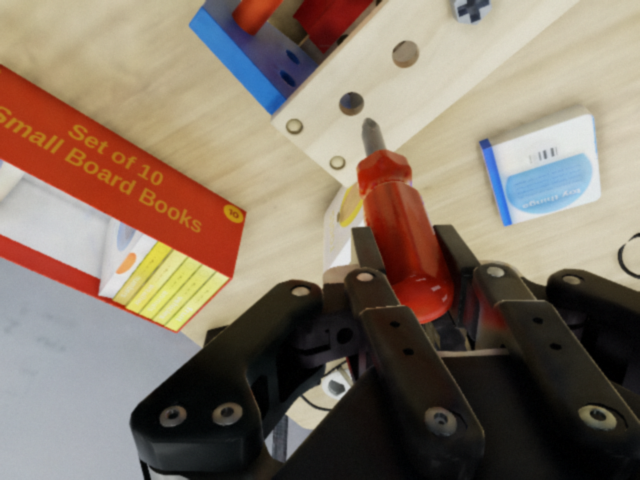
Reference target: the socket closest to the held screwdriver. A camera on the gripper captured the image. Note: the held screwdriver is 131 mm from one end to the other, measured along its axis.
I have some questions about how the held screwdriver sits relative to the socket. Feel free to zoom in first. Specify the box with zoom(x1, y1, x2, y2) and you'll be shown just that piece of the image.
zoom(310, 50, 410, 150)
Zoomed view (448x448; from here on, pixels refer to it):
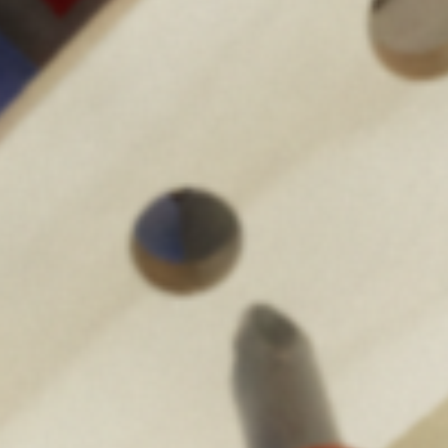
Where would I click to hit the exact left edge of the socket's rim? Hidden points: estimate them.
(131, 251)
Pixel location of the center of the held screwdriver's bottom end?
(258, 317)
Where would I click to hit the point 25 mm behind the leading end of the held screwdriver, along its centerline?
(286, 418)
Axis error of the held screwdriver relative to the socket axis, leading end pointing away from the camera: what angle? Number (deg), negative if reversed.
1
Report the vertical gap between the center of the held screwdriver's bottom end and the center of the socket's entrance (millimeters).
30.0 mm
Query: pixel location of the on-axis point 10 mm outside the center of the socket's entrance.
(190, 277)
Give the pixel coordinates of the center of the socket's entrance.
(187, 243)
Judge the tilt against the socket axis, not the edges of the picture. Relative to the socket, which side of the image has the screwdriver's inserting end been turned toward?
Left
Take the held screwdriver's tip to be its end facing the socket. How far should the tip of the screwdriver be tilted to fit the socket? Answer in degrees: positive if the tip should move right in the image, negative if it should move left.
+3°
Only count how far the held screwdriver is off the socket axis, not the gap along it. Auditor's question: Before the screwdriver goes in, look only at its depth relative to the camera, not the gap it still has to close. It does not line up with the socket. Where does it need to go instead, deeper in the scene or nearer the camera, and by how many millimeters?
Deeper in the scene, 3.6 mm
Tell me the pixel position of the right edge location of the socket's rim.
(242, 234)
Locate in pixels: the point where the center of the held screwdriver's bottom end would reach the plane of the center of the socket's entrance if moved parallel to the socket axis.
(243, 208)
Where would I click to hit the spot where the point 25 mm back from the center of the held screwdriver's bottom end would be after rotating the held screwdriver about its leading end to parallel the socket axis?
(272, 424)
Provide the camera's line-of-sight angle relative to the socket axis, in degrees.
25°
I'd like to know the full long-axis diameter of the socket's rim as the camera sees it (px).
112 px
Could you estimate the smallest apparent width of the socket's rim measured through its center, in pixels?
103 px
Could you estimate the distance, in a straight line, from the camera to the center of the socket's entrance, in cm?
28.3 cm
